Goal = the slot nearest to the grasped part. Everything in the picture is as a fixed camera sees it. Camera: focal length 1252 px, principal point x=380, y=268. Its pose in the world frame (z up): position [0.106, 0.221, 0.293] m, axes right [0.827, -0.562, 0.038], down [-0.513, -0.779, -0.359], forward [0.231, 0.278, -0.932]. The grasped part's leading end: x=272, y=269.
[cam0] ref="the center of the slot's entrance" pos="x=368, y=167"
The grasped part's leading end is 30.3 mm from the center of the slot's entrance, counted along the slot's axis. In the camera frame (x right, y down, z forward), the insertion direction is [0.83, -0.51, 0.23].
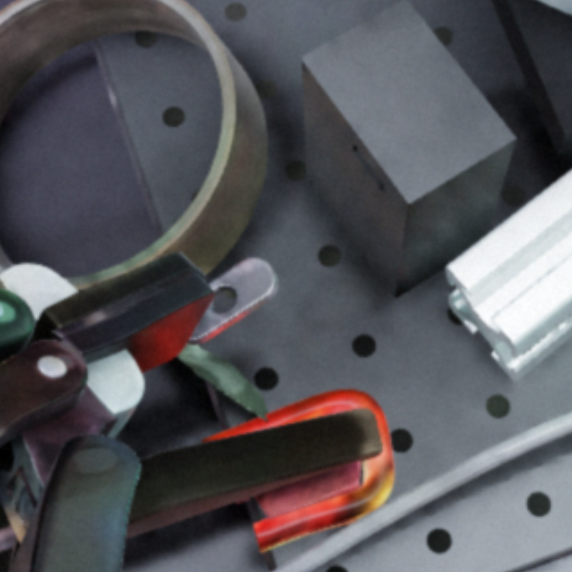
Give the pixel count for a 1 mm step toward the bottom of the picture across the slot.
4.6
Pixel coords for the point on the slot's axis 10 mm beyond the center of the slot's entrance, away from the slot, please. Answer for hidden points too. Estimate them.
x=329, y=190
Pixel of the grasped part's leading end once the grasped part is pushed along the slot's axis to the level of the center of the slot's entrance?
x=393, y=196
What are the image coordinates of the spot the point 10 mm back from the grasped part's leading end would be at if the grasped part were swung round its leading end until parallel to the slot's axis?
x=231, y=294
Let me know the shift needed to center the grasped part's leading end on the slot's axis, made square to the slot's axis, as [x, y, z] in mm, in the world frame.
[0.0, 9.5, -2.5]
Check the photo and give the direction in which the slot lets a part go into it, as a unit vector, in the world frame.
[1.00, 0.00, 0.00]
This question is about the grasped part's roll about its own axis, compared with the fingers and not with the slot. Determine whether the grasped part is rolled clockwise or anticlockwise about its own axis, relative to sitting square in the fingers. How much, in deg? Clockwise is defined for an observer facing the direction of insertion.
Anticlockwise, 8 degrees
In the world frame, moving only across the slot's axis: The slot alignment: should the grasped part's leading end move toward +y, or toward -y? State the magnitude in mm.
+y, 9.5 mm
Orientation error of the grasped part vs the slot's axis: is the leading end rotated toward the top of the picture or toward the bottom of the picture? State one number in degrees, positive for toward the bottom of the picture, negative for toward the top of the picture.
-1
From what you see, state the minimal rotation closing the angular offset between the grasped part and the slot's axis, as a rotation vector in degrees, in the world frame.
[0, 10, 2]
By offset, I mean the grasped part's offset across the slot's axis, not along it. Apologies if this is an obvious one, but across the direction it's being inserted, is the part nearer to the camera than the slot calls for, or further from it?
nearer
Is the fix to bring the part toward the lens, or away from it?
Away from the lens, 5.6 mm.
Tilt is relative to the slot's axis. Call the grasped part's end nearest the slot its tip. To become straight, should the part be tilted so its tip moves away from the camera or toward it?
It should be tilted so its tip moves away from the camera.
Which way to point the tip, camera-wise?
Away from the camera.
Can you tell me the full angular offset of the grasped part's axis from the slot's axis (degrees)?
10 degrees
